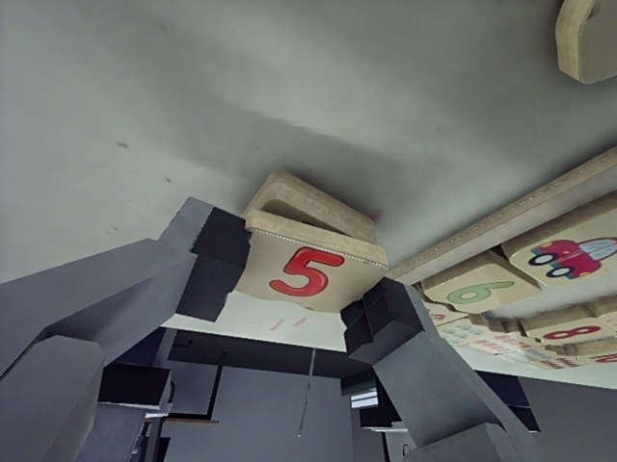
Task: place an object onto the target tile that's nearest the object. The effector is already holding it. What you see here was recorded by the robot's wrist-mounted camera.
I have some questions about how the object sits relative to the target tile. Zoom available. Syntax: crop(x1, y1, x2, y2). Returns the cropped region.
crop(160, 120, 430, 390)
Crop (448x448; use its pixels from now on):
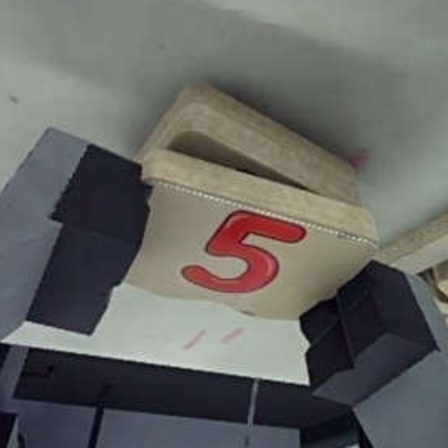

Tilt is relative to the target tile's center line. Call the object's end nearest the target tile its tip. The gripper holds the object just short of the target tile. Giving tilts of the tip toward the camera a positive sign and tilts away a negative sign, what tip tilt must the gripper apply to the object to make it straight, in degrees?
+5°

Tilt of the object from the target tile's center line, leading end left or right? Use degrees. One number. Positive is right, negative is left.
1

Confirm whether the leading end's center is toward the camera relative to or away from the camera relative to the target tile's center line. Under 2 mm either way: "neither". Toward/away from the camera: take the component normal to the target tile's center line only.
neither

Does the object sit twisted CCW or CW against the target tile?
It sits twisted 16° CCW.

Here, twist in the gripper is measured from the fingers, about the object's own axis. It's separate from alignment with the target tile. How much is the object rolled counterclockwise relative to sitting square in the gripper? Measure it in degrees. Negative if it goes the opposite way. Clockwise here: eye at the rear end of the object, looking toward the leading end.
9
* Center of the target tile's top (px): (236, 221)
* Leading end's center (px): (238, 236)
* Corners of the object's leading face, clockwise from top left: (148, 143), (380, 212), (299, 299), (118, 257)
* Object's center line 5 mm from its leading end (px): (236, 262)
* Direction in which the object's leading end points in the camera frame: [0.05, -0.70, 0.71]
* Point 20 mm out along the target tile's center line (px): (229, 341)
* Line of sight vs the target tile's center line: 56°
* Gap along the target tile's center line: 0.3 cm
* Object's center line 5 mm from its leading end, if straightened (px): (237, 263)
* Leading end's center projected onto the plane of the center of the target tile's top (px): (239, 221)
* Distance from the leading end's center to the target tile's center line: 0.0 cm
